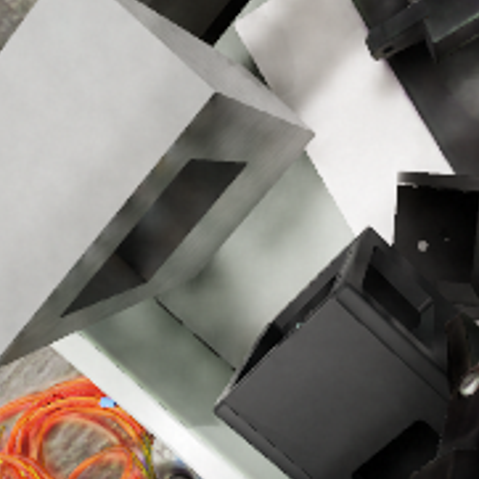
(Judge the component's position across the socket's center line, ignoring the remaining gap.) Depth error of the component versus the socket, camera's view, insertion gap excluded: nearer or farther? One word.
nearer

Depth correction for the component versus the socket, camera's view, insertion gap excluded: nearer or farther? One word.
farther

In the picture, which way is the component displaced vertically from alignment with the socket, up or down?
Up

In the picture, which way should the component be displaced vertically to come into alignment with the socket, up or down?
Down

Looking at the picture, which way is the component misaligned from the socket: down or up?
Up

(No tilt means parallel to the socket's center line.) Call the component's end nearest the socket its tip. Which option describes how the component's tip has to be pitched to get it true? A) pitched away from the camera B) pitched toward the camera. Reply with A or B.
A

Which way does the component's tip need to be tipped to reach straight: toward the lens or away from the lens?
Away from the lens, by 7°.

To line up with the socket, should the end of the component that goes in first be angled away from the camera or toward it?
away
